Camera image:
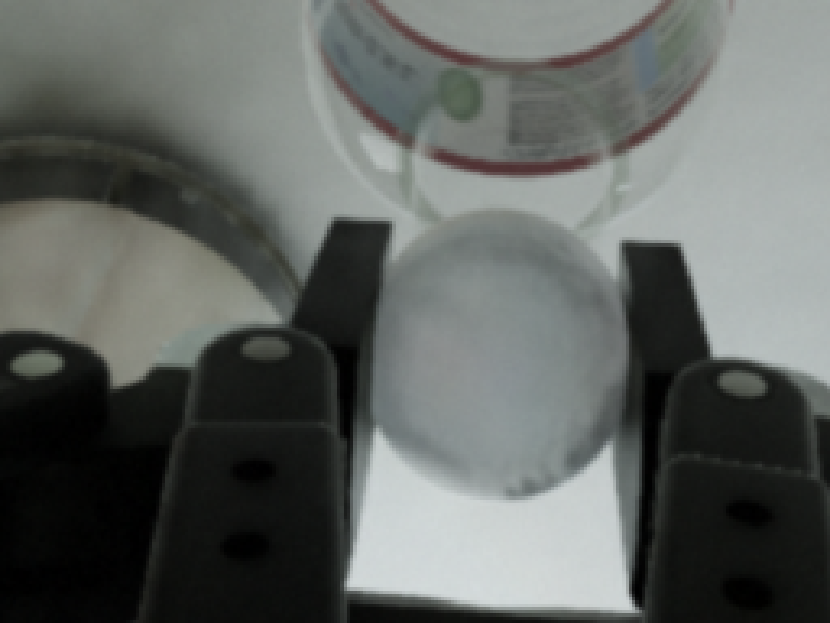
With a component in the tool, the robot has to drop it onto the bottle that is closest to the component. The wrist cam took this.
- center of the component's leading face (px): [498, 336]
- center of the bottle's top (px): [508, 214]
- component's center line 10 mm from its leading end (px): [496, 369]
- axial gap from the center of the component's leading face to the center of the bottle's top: 8.5 mm
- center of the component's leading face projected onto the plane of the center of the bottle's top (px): [501, 288]
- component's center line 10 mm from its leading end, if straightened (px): [494, 399]
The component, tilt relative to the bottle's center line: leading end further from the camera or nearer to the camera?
further
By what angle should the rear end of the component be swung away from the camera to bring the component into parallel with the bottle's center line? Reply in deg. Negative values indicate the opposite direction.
20
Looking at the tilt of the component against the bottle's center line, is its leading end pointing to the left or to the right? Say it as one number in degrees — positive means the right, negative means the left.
0
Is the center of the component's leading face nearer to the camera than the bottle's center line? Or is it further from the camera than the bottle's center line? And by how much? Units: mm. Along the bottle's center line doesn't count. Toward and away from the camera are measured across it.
further, 10.0 mm
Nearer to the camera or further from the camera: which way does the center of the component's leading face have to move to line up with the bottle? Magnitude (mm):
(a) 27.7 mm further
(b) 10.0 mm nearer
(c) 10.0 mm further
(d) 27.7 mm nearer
b
